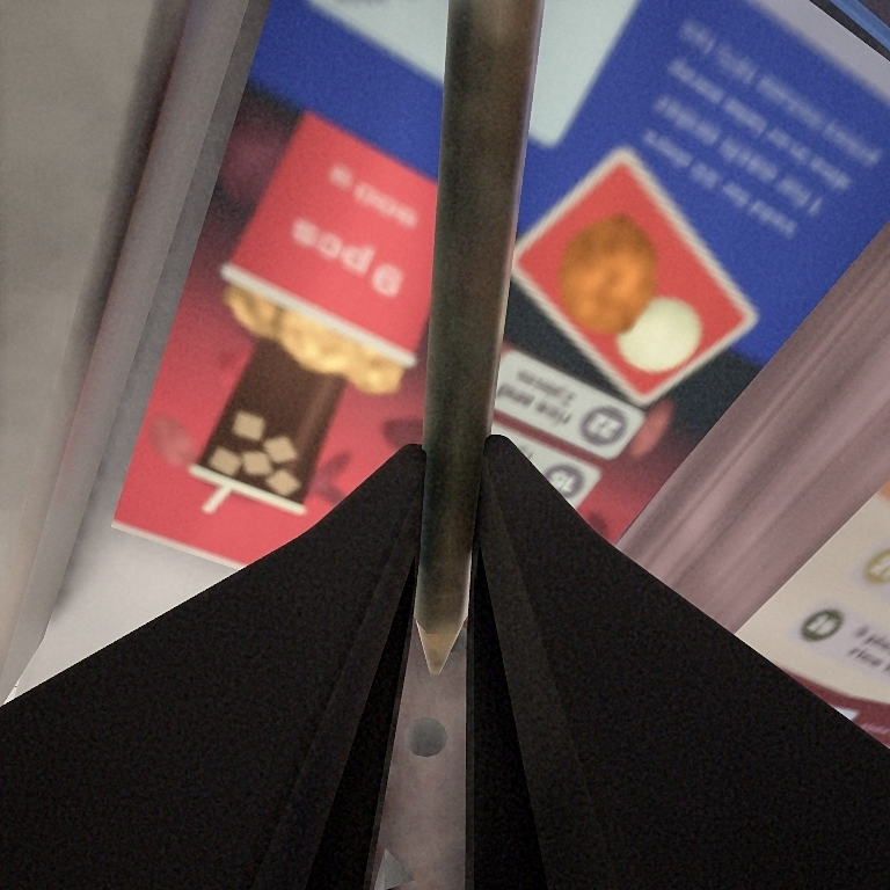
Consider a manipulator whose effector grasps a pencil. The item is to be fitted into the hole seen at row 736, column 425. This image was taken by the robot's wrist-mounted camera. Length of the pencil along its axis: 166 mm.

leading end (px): (433, 685)
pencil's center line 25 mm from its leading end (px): (444, 569)
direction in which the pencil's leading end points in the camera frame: [-0.07, 0.84, 0.53]
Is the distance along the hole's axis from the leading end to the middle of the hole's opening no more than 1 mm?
yes
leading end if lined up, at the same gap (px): (425, 734)
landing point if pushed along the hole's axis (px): (433, 687)
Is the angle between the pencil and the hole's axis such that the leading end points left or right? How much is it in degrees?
0.3 deg left
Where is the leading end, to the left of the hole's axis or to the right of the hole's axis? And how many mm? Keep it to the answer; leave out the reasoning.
1 mm right
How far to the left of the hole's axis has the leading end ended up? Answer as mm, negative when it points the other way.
-1
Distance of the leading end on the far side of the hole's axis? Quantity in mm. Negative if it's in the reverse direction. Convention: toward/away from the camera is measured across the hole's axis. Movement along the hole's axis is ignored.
+9
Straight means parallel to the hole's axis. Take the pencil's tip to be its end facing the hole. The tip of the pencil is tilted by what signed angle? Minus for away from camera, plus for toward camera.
+2.1°
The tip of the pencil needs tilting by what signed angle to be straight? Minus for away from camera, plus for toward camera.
-2.1°
